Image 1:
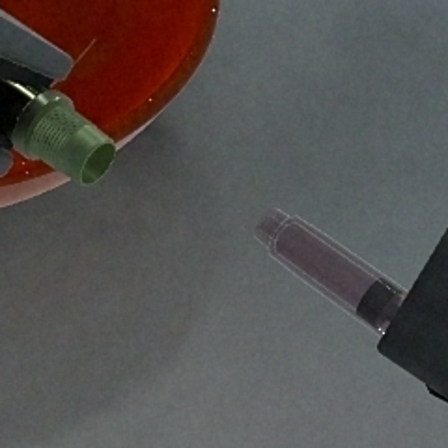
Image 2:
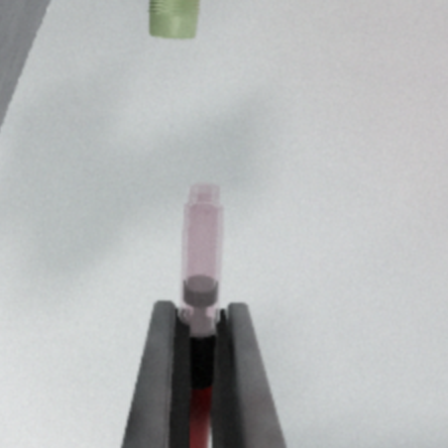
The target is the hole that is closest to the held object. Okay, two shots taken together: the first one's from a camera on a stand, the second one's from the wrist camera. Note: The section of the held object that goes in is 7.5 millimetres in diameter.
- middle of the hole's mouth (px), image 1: [98, 163]
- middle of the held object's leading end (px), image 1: [265, 222]
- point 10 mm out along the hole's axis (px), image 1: [146, 198]
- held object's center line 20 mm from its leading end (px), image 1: [371, 298]
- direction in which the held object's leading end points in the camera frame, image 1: [-0.77, -0.52, 0.37]
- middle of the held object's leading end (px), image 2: [204, 188]
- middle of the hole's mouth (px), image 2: [172, 36]
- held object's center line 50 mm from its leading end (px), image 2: [196, 398]
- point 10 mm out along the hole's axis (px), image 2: [169, 92]
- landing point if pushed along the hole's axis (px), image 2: [213, 43]
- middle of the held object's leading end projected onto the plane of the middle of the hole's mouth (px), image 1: [140, 136]
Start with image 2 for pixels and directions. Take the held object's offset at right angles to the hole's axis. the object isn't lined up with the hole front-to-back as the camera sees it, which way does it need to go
back, away from the camera
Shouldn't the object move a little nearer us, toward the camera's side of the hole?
No
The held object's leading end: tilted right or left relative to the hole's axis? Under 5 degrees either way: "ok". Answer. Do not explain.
ok
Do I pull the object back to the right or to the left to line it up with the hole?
left
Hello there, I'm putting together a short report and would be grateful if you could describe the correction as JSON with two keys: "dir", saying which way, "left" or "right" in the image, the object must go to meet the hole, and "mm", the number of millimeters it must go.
{"dir": "left", "mm": 7}
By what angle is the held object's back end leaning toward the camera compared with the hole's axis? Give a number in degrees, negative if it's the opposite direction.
-1
